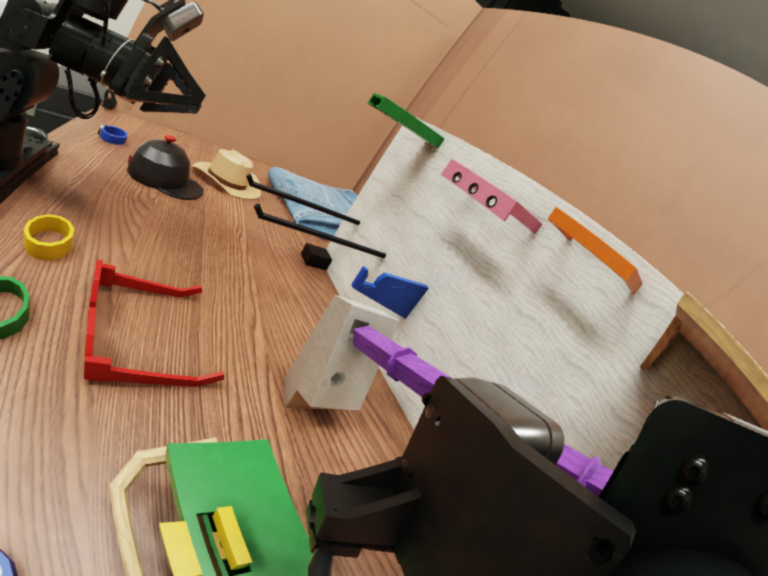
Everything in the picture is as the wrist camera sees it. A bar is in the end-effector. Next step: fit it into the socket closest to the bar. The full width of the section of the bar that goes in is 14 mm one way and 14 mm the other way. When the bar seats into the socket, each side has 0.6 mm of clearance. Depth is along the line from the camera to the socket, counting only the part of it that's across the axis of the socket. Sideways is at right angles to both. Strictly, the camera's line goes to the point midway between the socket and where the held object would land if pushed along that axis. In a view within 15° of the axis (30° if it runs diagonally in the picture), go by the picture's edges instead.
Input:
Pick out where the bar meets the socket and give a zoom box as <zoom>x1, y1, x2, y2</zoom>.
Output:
<zoom>300, 290, 400, 390</zoom>
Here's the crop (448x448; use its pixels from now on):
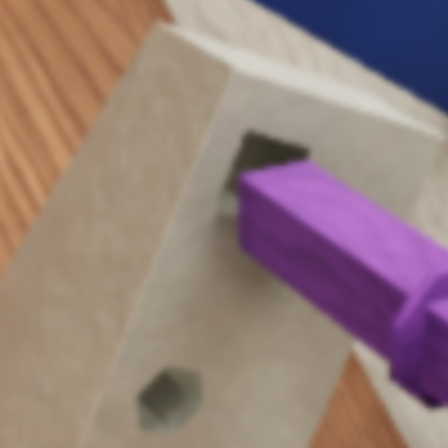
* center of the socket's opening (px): x=262, y=179
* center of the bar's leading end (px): x=273, y=203
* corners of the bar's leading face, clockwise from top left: x=237, y=174, x=308, y=159, x=307, y=231, x=238, y=248
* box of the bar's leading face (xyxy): [237, 159, 308, 248]
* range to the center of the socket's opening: 26.8 cm
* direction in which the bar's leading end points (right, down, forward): [-0.55, -0.24, 0.80]
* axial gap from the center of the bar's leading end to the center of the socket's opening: 3 mm
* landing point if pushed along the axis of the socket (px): x=263, y=196
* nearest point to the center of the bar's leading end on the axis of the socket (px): x=273, y=186
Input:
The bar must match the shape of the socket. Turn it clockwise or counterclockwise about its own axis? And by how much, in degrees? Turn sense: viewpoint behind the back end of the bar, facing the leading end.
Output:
clockwise, 26°
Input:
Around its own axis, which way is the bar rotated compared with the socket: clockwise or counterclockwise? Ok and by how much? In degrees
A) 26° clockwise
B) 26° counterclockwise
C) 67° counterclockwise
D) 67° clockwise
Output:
B
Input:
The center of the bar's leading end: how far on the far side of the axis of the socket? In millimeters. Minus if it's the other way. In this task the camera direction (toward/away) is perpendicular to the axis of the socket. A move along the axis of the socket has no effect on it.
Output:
2
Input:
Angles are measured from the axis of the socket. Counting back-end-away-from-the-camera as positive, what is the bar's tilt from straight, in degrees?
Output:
-4 degrees
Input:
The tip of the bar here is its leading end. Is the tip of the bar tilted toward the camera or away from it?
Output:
away
